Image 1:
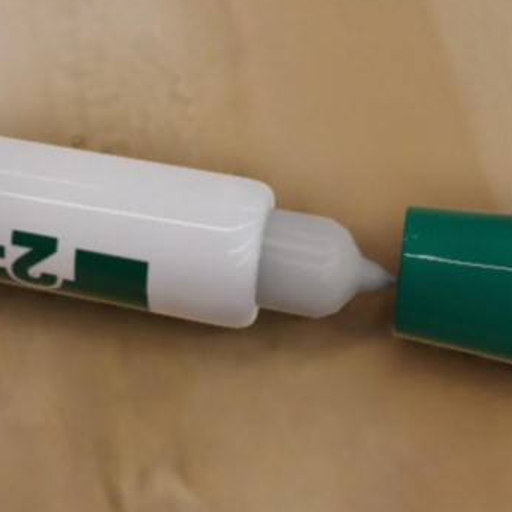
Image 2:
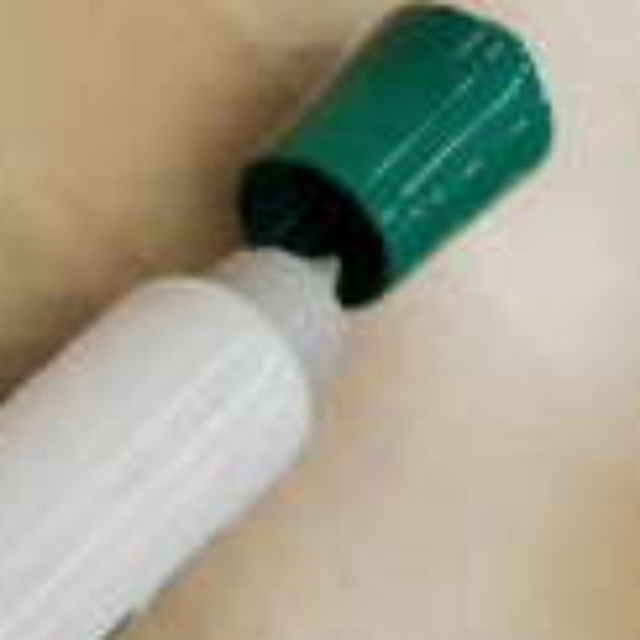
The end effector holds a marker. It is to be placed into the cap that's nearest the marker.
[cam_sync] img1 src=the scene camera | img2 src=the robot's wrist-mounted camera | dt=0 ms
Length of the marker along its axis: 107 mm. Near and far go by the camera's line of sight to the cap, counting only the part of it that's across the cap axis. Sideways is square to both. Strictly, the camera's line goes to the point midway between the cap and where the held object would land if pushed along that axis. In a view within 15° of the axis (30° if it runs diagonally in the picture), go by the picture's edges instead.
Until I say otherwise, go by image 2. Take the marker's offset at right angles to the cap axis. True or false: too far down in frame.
True
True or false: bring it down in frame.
False
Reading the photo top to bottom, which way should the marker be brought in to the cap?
Toward the top
